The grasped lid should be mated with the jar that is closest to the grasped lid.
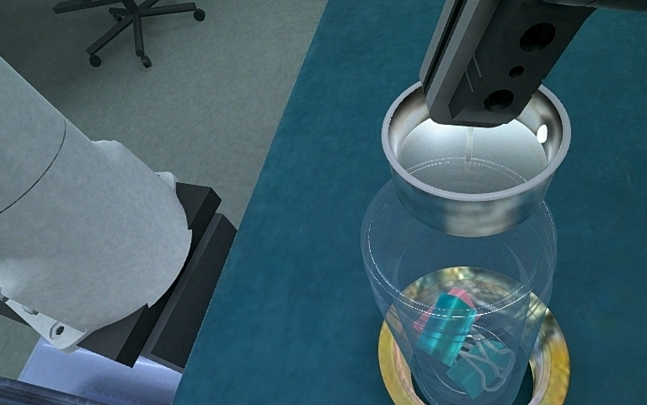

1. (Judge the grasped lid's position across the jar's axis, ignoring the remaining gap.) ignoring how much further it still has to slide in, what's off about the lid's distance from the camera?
it's too far
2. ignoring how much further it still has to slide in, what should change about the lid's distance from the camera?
make it closer
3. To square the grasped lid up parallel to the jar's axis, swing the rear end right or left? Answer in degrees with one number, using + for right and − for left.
-3.9
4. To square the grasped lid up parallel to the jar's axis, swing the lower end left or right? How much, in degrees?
right, 3.9 degrees
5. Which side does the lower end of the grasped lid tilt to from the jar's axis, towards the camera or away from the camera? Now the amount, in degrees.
towards, 0.6 degrees
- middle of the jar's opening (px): (451, 228)
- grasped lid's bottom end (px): (467, 173)
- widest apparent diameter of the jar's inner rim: 175 px
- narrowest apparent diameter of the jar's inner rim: 143 px
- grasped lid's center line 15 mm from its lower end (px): (469, 142)
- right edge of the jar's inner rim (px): (543, 224)
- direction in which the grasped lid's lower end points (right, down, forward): [0.22, 0.56, 0.80]
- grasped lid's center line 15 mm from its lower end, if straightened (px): (465, 142)
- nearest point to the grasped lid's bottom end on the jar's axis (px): (450, 211)
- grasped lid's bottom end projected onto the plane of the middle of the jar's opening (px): (467, 190)
